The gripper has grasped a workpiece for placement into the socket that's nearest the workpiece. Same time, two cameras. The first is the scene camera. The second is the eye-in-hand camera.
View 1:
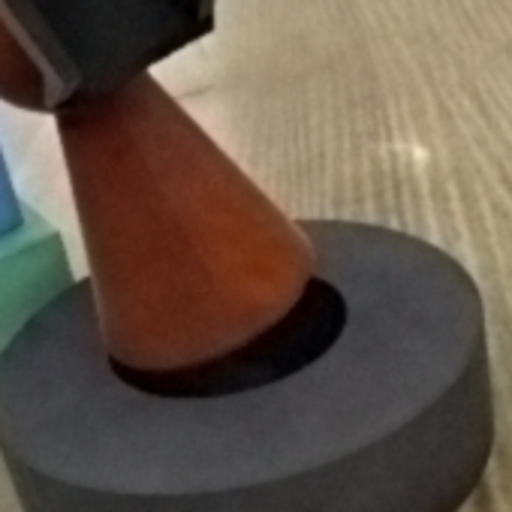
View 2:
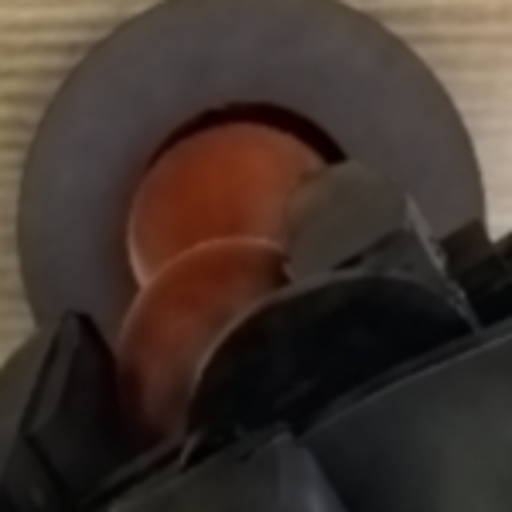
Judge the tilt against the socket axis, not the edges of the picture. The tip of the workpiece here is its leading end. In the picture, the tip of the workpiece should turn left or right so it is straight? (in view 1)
left
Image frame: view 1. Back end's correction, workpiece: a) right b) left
a
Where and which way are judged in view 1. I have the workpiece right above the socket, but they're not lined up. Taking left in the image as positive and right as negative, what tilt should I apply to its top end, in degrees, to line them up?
-12.7°
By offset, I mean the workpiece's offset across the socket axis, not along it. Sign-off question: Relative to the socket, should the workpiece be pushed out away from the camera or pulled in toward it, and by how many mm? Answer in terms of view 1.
In toward the camera, 1.2 mm
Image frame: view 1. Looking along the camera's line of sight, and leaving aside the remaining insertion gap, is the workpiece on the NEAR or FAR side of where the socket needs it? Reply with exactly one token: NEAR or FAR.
FAR
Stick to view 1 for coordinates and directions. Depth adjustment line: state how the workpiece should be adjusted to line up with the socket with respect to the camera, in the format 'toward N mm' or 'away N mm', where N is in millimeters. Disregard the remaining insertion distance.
toward 1.2 mm
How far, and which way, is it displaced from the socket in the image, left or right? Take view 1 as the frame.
1.6 mm left
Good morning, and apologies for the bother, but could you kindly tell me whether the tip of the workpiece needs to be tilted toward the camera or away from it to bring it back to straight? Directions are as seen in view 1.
Toward
